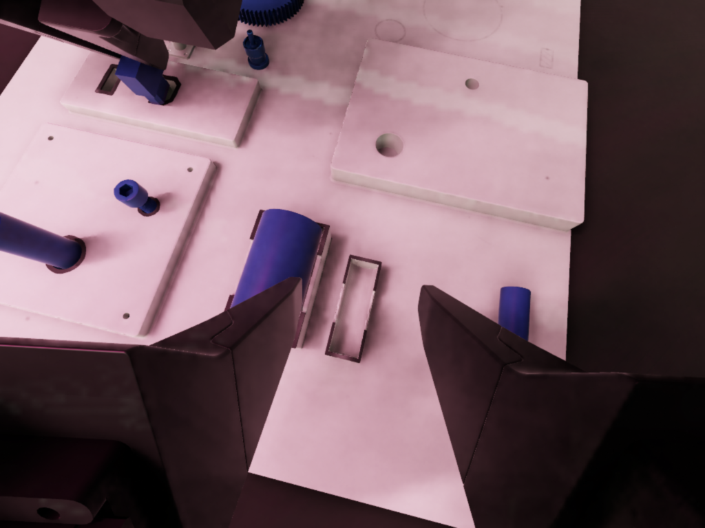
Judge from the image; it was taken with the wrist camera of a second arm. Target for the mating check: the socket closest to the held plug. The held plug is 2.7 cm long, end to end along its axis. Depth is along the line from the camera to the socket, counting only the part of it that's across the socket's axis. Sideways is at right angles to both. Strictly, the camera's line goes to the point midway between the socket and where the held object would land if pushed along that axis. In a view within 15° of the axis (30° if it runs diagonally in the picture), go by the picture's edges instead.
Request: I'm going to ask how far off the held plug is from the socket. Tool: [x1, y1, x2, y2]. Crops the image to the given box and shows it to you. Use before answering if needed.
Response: [100, 30, 210, 140]
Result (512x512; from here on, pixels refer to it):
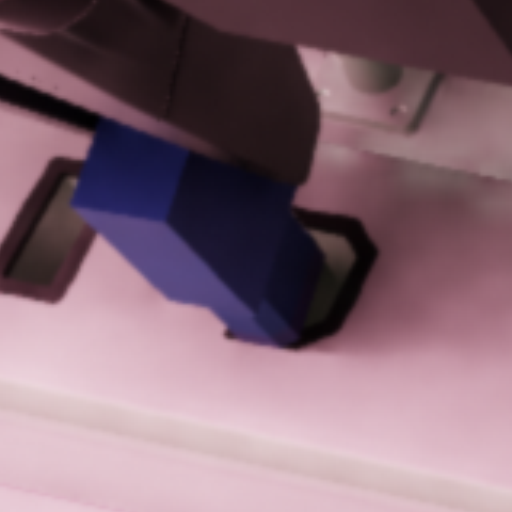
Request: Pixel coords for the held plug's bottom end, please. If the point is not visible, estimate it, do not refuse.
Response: [285, 292]
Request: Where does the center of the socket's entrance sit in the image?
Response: [307, 280]
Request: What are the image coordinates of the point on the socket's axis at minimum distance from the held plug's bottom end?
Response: [298, 267]
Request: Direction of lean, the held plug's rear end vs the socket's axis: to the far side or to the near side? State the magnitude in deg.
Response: 4 degrees to the near side
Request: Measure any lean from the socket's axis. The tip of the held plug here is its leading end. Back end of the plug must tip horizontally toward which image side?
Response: Right
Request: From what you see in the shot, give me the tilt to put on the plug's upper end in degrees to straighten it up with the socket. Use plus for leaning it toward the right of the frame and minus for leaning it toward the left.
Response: 6°
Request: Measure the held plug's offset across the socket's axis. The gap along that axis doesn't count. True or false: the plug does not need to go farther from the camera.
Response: False
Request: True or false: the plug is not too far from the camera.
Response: True
